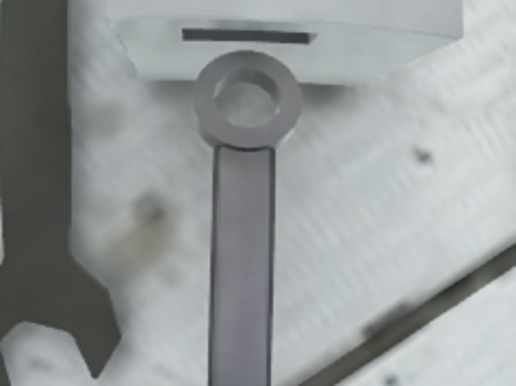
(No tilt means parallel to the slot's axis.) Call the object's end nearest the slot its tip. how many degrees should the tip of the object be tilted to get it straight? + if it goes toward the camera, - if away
+16°
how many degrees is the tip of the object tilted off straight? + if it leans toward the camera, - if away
-16°
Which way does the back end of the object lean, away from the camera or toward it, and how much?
Toward the camera, 16 degrees.
